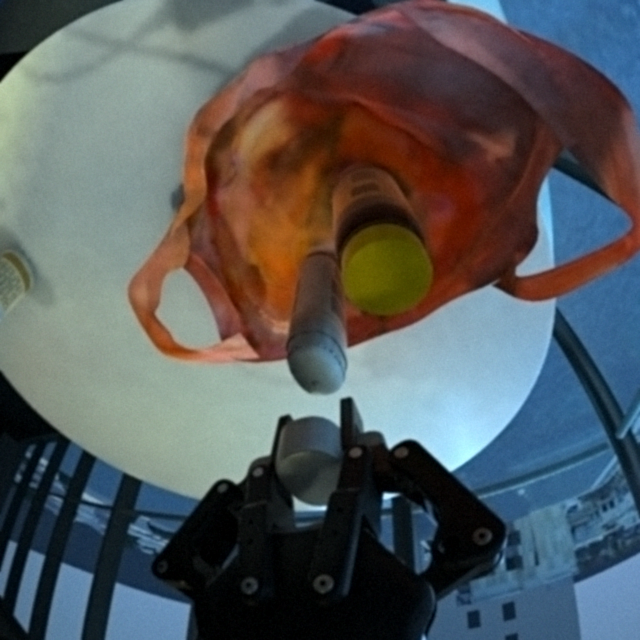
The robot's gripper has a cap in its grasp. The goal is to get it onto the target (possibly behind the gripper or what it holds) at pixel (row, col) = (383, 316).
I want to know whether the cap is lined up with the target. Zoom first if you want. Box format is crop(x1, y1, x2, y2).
crop(220, 310, 400, 490)
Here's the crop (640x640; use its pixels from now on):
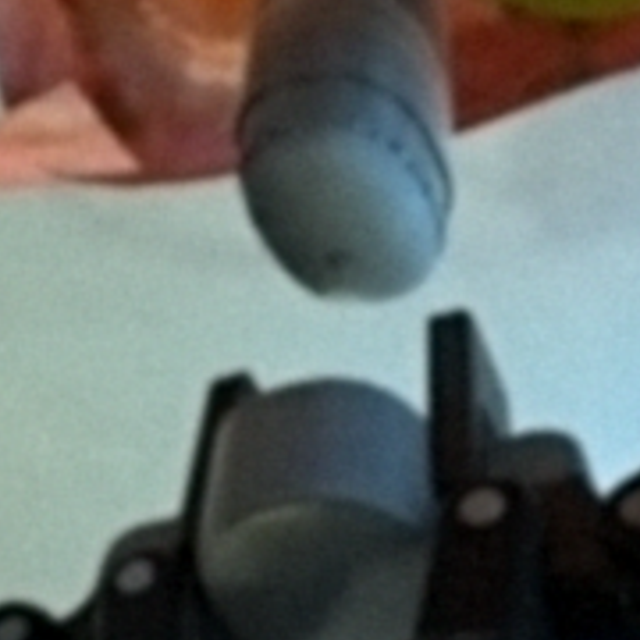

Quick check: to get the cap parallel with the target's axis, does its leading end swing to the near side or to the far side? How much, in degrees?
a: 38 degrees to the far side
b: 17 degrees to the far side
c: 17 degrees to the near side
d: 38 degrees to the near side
c

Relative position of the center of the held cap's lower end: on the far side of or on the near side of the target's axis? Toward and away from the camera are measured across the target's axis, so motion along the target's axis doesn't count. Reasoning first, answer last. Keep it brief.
Leading end at (347, 494), target at (341, 262)
Gap along the axis ≈ 34.9 mm
Pushed straight on, it lands at (355, 296)
Its miss has a component of 32.8 px to the far side
Scale that way ≈ 3.94 px/mm
Offset = 32.8 / 3.94 = 8.3 mm
Answer: Far side
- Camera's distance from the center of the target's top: 17.4 cm
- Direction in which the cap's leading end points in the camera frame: [0.02, -0.40, 0.92]
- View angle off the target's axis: 52 degrees
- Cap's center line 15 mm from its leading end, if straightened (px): (343, 592)
